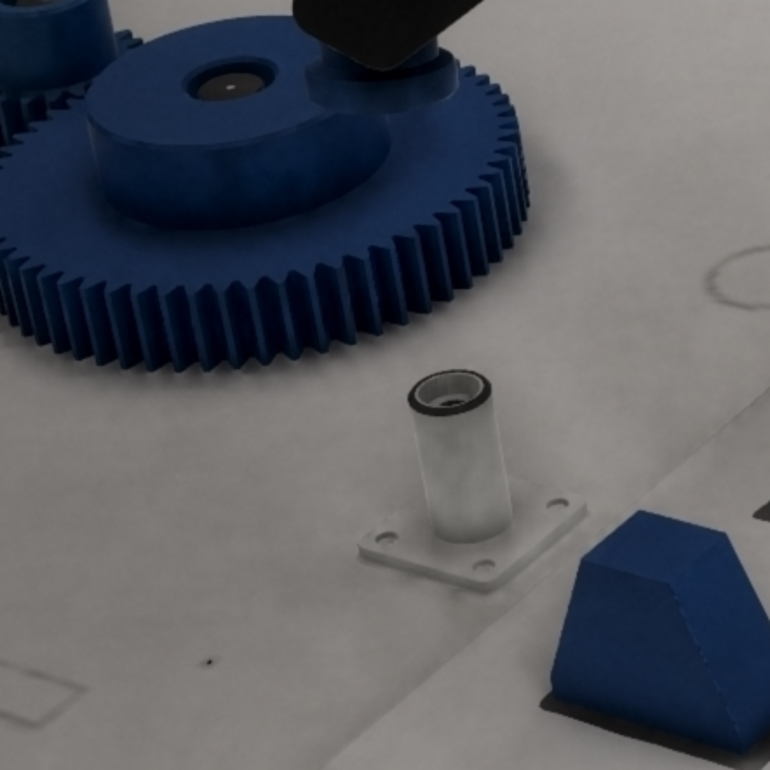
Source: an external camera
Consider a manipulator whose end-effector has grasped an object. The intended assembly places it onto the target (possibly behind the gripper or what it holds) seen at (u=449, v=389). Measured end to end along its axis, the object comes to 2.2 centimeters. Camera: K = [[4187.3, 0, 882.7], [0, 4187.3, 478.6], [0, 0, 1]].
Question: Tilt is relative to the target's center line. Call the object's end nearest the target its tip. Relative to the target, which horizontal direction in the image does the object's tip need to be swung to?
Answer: Right
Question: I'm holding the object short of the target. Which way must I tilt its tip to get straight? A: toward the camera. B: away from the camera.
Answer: B
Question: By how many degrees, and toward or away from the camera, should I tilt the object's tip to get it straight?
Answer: 10 degrees, away from the camera.
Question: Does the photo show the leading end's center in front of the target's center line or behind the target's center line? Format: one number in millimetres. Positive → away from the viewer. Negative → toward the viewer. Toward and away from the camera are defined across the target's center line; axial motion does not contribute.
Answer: 8
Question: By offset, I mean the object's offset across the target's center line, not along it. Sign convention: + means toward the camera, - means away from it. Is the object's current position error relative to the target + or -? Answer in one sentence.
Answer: The error is -.
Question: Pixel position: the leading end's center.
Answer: (383, 95)
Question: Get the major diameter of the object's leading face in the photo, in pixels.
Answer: 152
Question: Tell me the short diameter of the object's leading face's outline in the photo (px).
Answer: 41
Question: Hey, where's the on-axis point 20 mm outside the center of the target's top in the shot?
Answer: (416, 212)
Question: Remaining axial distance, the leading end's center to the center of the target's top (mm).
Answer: 29 mm
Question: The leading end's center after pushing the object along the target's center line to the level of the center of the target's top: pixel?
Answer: (430, 354)
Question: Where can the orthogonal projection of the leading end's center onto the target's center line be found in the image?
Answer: (401, 127)
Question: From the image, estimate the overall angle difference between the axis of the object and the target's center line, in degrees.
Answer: 11
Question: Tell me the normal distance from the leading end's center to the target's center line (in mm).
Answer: 8
